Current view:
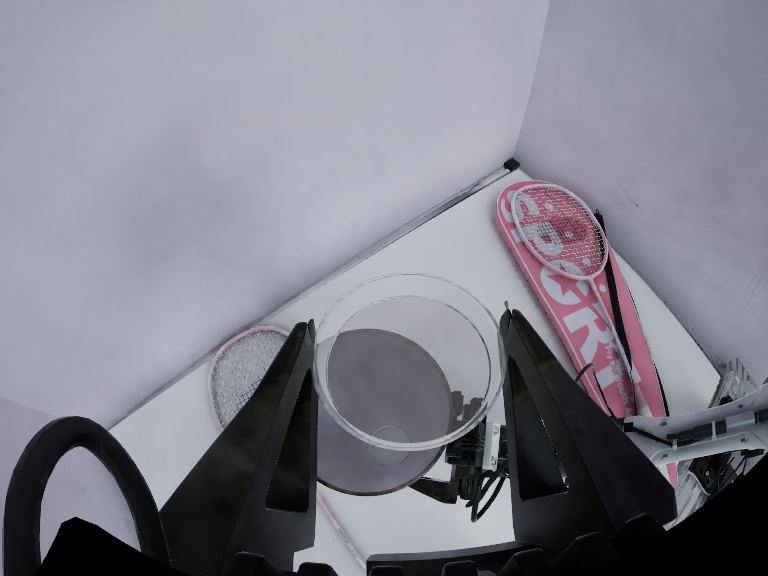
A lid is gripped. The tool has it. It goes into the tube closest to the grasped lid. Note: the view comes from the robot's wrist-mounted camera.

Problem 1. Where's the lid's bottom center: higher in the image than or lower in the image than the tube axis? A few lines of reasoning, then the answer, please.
Bottom at (408, 365), tube at (365, 409)
Gap along the axis ≈ 4.7 mm
Pushed straight in, it lands at (408, 368)
Its miss has a component of 40.0 px toward the top of the picture
Scale that way ≈ 2.6 px/mm
Offset = 40.0 / 2.6 = 15.4 mm
Answer: higher
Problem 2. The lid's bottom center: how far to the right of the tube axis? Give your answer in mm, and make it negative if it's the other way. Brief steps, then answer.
Bottom at (408, 365), tube at (365, 409)
Gap along the axis ≈ 4.7 mm
Pushed straight in, it lands at (408, 368)
Its miss has a component of 43.3 px to the right
Scale that way ≈ 2.69 px/mm
Offset = 43.3 / 2.69 = 16.1 mm
Answer: 16.1
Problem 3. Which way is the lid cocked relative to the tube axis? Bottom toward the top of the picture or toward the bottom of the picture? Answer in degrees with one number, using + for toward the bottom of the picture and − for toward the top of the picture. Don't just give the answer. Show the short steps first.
Bottom at (408, 365)
10 mm back along its center line: (408, 354)
If it were straight, that would be at (409, 357)
The difference has a component of 3.1 px toward the top of the picture
At about 2.8 px/mm, that's 3.1 / 2.8 = 1.1 mm
Its upper end leans asin(1.1 / 10) = 6° that way, so its bottom points toward the bottom of the picture
Answer: 6
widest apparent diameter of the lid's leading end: 165 px
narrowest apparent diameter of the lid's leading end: 152 px
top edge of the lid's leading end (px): (406, 296)
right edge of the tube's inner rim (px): (450, 407)
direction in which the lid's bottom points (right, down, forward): [0.06, 0.58, 0.81]
